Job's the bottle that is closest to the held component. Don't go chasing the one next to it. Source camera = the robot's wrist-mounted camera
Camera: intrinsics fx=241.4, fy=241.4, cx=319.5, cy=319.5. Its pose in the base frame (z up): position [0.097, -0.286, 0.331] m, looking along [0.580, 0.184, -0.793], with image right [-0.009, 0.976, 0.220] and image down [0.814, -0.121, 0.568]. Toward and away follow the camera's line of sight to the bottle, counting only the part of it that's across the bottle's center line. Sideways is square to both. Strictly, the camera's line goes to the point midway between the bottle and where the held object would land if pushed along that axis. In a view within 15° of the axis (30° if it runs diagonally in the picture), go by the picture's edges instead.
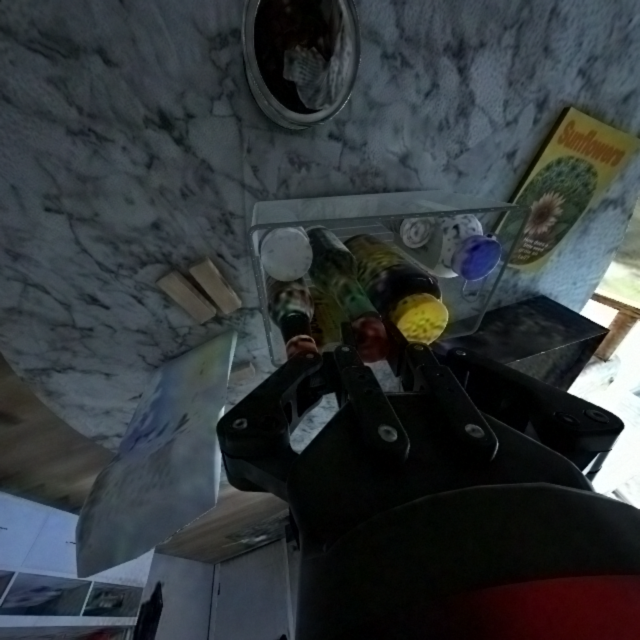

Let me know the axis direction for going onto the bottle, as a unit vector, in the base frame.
[0.00, 0.00, -1.00]
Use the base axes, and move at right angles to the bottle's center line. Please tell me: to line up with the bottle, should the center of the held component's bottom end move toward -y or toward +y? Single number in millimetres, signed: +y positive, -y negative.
5.0
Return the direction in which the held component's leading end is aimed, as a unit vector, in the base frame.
[-0.05, 0.21, -0.98]
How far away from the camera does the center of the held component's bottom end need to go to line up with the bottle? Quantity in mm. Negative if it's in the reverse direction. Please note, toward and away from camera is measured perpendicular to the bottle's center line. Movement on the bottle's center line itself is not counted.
3.2
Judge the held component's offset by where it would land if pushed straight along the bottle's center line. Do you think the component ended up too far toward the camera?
Yes
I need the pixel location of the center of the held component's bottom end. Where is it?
(365, 331)
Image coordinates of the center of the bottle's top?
(367, 323)
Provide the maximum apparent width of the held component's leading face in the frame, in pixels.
36 px
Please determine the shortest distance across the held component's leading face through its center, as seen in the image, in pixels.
27 px
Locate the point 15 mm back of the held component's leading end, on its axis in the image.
(369, 346)
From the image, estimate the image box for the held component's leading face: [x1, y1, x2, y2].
[347, 316, 384, 344]
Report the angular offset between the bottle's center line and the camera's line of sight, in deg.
43°
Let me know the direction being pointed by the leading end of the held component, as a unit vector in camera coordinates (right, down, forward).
[-0.01, -0.62, 0.78]
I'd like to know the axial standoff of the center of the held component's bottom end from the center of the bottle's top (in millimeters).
8.9 mm
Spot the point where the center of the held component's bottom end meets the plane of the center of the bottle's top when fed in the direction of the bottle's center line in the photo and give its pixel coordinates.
(361, 323)
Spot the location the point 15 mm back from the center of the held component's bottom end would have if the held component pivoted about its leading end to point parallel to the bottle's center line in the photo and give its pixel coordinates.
(374, 345)
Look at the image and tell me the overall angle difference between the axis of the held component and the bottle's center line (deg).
12°
